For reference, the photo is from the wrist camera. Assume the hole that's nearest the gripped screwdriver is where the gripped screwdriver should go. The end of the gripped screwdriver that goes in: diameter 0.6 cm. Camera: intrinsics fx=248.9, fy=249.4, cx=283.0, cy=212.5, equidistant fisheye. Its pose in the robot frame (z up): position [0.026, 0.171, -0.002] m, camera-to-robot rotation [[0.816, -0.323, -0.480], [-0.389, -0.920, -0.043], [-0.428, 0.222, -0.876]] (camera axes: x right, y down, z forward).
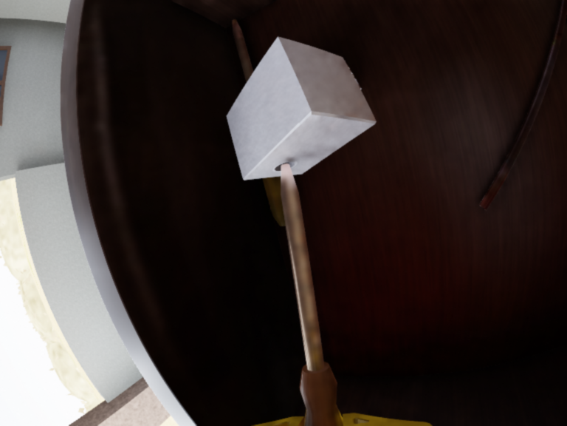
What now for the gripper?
Tilt the gripped screwdriver's rear end 8° right, pivoting on its leading end. Move the gripped screwdriver 0.64 cm away from the camera. Then push it straight in.
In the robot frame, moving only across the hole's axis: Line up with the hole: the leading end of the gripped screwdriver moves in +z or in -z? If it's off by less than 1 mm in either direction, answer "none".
-z
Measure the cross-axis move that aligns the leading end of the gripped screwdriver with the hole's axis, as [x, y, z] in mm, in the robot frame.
[-2.9, -1.2, -5.6]
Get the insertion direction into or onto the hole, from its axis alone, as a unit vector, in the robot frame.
[0.00, 0.98, -0.21]
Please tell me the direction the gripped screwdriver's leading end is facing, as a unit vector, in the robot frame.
[0.12, 0.95, -0.29]
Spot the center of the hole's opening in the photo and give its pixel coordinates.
(285, 166)
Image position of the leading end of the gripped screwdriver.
(285, 165)
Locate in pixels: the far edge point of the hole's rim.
(286, 169)
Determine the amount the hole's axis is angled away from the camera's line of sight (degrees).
72
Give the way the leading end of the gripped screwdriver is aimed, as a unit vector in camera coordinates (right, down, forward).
[-0.15, -0.98, 0.15]
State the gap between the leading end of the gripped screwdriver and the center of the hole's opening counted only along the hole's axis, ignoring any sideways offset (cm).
0.17
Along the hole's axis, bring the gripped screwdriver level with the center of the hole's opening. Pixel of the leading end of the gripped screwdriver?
(283, 160)
